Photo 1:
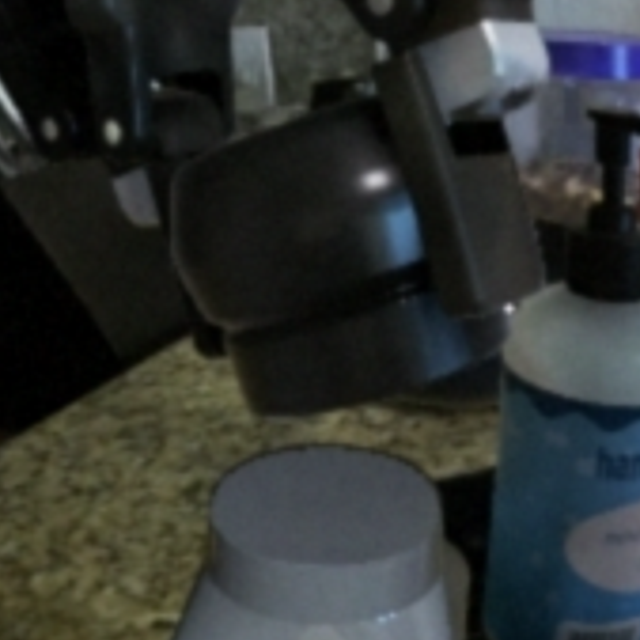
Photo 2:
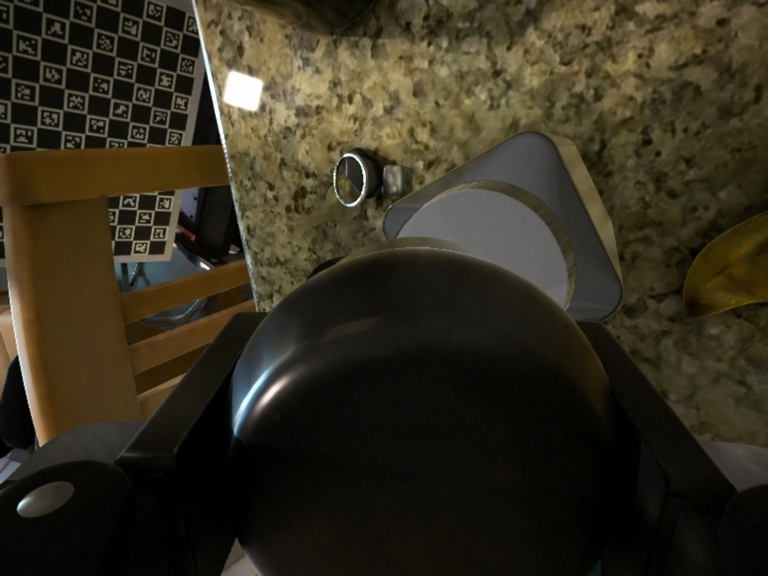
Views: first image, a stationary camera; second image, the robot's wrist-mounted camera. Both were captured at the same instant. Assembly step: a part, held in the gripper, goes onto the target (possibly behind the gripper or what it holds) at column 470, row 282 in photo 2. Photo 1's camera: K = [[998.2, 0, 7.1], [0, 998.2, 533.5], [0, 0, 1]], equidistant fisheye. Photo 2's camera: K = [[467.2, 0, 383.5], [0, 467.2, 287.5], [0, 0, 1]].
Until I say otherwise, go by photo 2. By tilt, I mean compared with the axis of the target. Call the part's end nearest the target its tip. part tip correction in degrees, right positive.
20
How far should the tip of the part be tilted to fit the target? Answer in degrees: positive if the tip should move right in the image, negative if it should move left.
+20°
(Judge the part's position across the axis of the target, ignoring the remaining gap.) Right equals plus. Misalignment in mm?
-5.1 mm
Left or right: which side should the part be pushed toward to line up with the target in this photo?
right
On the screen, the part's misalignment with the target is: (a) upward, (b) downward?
(b) downward
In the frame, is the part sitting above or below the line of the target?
Below
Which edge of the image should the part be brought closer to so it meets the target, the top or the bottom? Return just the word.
top
